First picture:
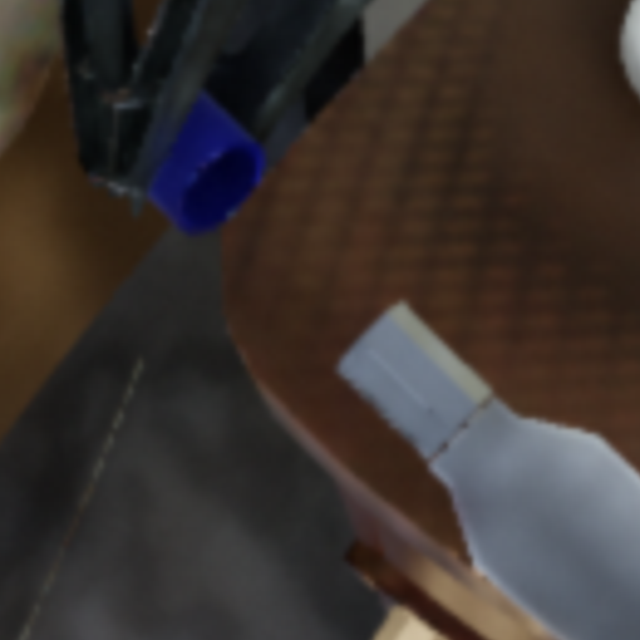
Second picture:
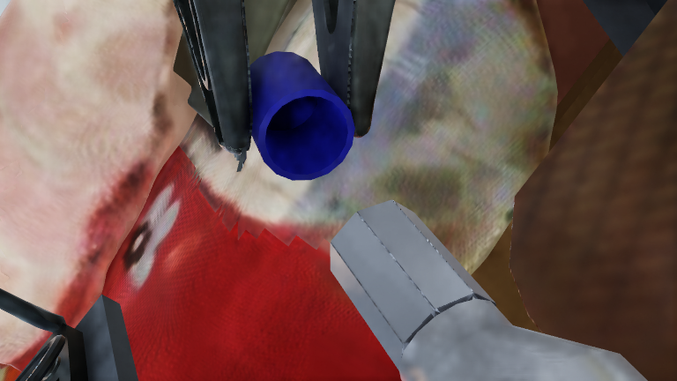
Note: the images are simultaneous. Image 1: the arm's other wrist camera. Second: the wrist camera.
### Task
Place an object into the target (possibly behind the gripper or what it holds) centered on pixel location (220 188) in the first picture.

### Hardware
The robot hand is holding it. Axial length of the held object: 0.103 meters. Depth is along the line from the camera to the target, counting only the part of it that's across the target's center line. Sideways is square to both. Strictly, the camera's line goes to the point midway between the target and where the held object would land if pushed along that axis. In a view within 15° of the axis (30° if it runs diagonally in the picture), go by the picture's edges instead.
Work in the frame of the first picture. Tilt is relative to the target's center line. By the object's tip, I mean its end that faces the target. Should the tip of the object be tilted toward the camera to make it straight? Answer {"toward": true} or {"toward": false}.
{"toward": false}

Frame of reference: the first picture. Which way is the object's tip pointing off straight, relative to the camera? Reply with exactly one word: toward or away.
toward

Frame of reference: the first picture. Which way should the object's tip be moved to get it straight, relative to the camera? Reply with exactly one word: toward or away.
away

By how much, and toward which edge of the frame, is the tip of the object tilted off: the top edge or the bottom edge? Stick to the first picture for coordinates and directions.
2.1° toward the top edge

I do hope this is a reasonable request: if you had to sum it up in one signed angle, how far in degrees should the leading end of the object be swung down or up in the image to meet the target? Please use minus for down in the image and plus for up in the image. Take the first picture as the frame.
-2.1°

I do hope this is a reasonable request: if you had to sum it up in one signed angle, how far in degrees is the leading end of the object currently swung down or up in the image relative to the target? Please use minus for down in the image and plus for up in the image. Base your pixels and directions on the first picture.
+2.1°
